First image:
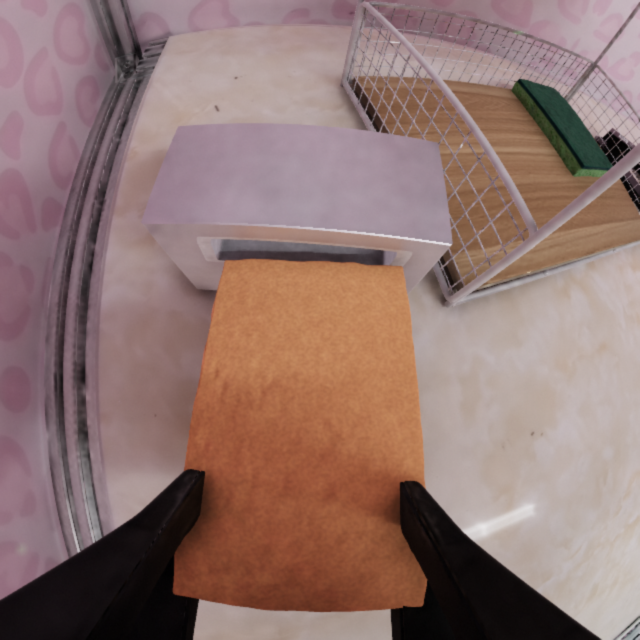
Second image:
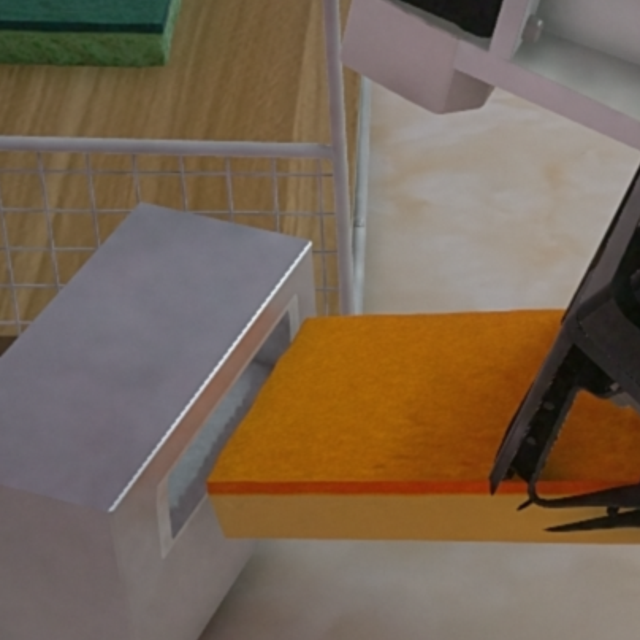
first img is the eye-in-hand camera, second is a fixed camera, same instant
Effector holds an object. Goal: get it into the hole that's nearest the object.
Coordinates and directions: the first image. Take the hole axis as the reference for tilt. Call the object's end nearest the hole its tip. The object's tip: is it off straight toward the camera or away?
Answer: Away, by 16°.
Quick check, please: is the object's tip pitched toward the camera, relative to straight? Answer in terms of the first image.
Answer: No
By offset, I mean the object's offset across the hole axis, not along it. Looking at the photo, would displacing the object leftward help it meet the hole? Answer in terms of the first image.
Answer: Yes
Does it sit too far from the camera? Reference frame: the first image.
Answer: Yes.
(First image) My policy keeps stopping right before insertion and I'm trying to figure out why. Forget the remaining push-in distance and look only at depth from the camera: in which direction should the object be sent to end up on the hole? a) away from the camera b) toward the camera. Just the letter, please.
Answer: b
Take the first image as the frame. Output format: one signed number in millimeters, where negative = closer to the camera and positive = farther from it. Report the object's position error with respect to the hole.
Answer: 3
